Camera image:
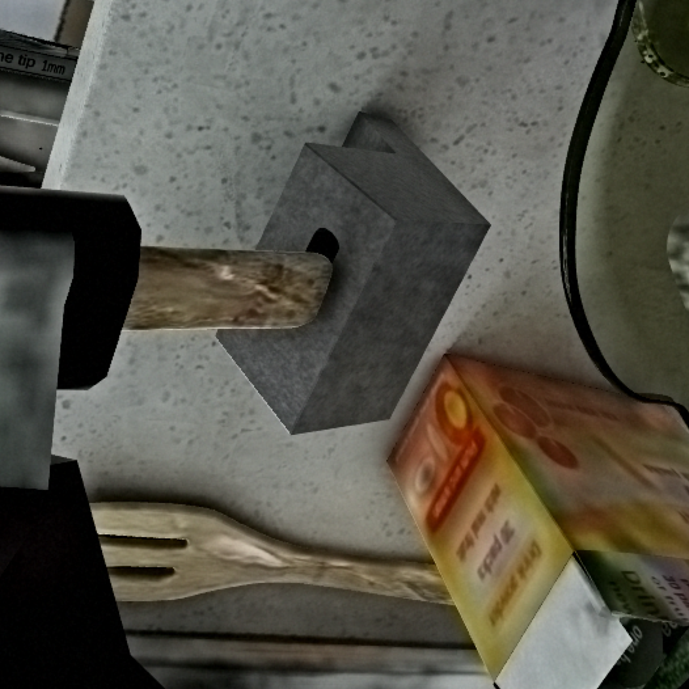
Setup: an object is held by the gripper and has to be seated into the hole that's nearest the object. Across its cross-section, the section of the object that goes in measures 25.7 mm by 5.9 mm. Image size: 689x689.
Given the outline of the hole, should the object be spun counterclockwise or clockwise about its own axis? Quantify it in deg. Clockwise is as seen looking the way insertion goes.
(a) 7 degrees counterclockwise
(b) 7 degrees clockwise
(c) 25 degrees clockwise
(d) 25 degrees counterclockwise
b
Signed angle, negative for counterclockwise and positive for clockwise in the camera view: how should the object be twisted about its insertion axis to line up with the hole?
7°
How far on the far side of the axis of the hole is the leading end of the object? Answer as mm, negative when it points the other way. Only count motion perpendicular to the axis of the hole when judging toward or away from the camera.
-6
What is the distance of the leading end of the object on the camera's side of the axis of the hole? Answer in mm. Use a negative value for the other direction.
6
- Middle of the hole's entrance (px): (311, 271)
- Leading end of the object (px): (323, 289)
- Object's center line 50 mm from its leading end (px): (209, 289)
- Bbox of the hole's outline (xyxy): [287, 228, 338, 313]
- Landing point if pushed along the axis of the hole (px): (327, 289)
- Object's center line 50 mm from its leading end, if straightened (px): (208, 292)
